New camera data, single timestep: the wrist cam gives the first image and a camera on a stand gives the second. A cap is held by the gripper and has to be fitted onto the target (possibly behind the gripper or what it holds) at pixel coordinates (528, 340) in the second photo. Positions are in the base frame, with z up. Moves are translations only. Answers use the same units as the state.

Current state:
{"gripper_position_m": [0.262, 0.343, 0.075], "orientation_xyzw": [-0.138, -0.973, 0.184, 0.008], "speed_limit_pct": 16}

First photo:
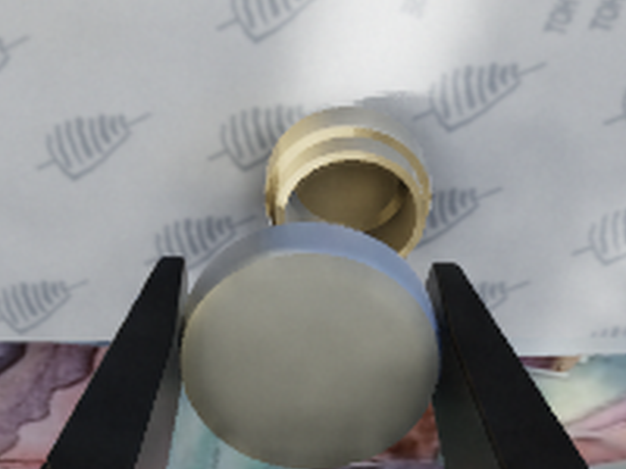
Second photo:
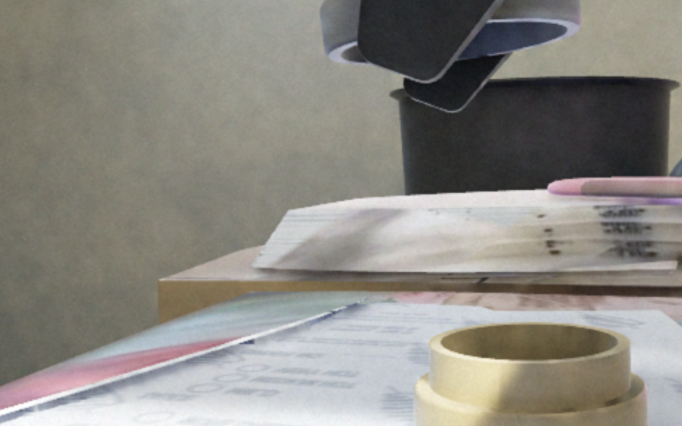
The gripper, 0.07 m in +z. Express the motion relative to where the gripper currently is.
[0.000, 0.000, 0.070]
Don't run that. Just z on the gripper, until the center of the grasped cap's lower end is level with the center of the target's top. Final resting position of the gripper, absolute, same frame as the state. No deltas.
[0.262, 0.343, 0.027]
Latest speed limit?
16%
